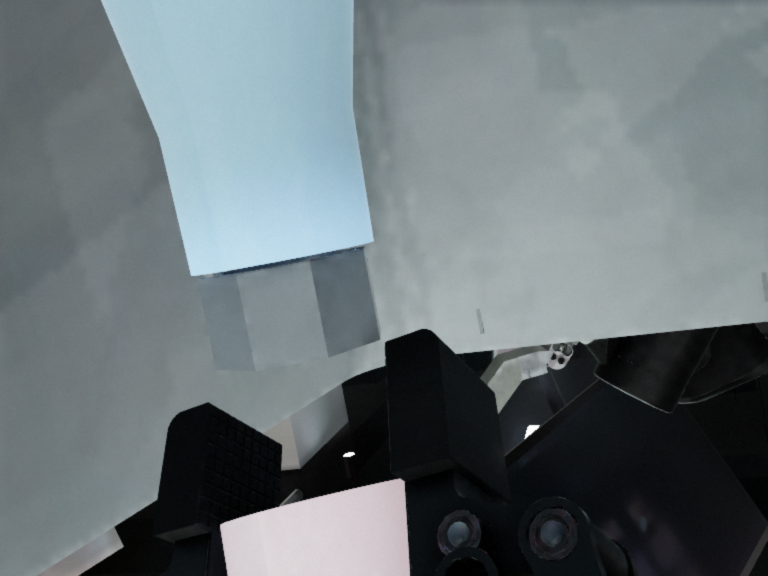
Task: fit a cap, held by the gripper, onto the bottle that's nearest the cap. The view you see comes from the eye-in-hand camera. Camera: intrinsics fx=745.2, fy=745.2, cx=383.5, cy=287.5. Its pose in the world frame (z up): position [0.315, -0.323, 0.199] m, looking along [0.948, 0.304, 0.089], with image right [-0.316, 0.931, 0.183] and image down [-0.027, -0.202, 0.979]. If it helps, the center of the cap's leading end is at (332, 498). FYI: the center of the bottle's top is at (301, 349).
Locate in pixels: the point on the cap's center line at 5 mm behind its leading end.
(339, 536)
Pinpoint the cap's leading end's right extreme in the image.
(439, 473)
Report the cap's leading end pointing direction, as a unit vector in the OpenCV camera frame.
[-0.23, -0.93, 0.29]
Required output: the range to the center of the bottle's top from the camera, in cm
10.8 cm
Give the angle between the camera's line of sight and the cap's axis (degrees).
88°
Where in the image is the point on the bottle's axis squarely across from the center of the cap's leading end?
(327, 479)
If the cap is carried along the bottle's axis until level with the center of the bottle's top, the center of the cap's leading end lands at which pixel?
(304, 357)
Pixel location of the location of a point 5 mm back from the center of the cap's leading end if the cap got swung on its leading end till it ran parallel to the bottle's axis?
(339, 533)
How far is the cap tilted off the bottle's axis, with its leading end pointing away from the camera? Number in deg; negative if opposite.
22
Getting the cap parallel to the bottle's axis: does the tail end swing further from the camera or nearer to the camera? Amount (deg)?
further, 22°
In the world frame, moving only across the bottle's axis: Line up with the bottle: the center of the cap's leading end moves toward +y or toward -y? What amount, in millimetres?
+y, 1 mm
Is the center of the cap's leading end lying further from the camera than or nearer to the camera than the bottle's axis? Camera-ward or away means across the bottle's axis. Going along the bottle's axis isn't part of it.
nearer
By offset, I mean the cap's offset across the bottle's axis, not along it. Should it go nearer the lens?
No
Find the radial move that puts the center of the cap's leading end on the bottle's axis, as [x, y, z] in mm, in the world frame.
[7.9, 1.4, 0.0]
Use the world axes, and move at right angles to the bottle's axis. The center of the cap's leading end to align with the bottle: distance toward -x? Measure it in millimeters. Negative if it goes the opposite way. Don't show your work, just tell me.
-8
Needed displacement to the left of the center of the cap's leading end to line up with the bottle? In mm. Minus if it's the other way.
0
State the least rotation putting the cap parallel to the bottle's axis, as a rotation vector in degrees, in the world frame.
[-4, 22, 0]
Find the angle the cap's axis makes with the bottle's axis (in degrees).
22°
